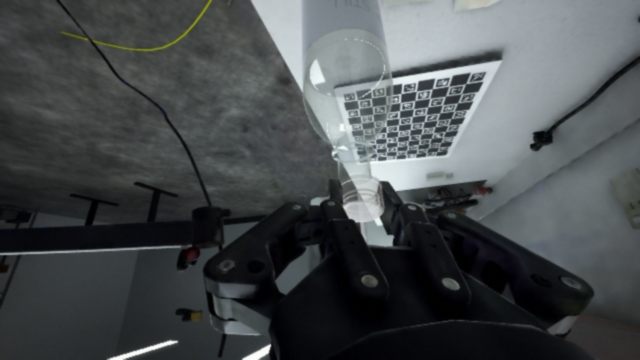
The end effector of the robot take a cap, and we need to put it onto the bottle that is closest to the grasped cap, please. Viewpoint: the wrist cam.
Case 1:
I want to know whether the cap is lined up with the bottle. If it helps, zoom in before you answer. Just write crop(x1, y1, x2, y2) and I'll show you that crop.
crop(300, 110, 420, 230)
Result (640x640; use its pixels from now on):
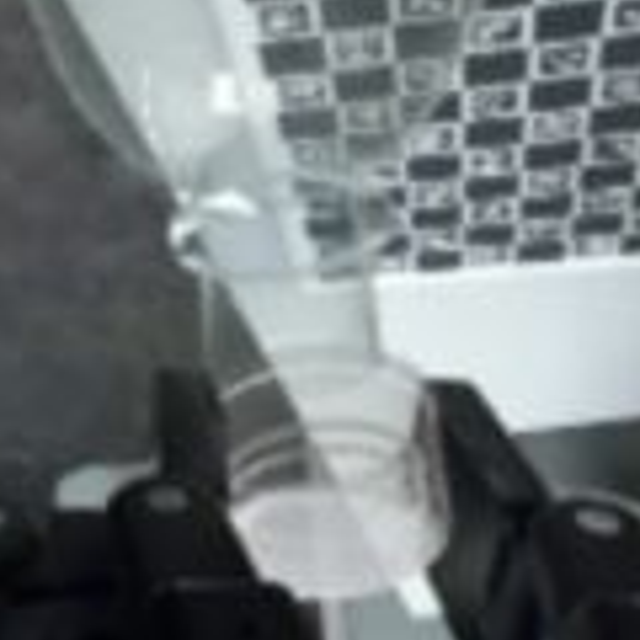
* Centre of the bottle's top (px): (282, 244)
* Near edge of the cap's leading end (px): (308, 342)
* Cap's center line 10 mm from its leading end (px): (319, 480)
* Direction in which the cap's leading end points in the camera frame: [0.03, -0.80, 0.60]
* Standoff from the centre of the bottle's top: 25.2 mm
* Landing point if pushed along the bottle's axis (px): (297, 241)

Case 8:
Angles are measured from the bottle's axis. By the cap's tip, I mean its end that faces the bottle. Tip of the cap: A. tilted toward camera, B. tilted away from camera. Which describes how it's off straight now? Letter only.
B

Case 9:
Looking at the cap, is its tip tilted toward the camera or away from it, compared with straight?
away
